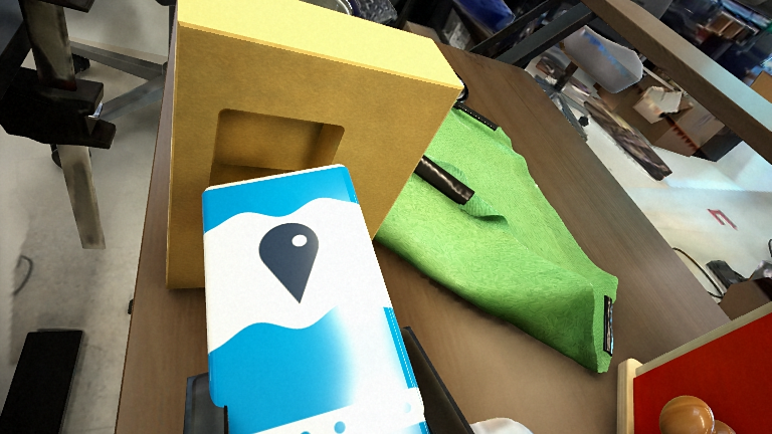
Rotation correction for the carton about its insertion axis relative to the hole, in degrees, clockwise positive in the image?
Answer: +22
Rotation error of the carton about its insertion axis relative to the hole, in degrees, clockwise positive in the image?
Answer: -22
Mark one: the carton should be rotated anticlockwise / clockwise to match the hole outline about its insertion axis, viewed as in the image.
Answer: clockwise
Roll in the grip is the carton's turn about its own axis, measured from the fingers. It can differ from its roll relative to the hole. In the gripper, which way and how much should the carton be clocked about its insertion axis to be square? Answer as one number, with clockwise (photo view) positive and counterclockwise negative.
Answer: 10°
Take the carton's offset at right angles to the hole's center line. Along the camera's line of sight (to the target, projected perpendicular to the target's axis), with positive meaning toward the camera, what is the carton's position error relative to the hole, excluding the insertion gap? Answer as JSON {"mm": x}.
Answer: {"mm": 1.6}
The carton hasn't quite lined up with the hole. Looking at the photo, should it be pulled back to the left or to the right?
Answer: It should be pulled back to the left.
